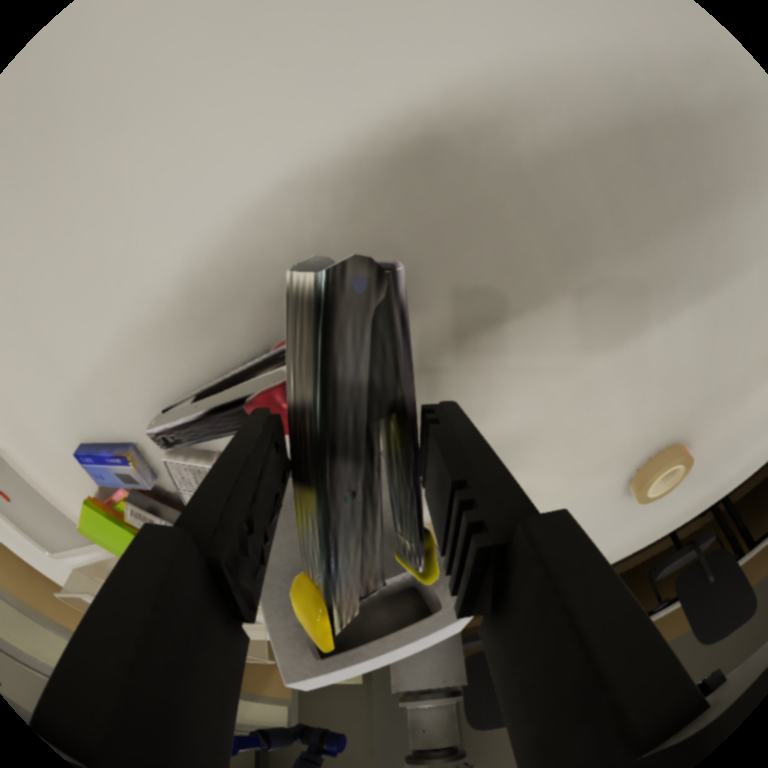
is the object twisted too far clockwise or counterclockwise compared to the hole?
counterclockwise
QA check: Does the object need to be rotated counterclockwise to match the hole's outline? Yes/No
No
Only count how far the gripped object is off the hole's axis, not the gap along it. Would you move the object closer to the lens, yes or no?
Yes
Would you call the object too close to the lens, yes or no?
No
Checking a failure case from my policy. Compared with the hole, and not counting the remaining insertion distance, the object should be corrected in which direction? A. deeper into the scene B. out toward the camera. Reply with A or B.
B
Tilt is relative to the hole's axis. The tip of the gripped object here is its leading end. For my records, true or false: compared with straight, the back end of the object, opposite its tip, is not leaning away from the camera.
False
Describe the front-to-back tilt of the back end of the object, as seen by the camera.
Leaning away from the camera
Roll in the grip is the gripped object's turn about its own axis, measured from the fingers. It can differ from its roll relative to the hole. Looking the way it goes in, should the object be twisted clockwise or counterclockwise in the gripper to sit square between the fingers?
It should be twisted clockwise in the gripper.
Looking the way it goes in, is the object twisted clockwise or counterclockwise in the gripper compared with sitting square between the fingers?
It's twisted counterclockwise in the gripper.
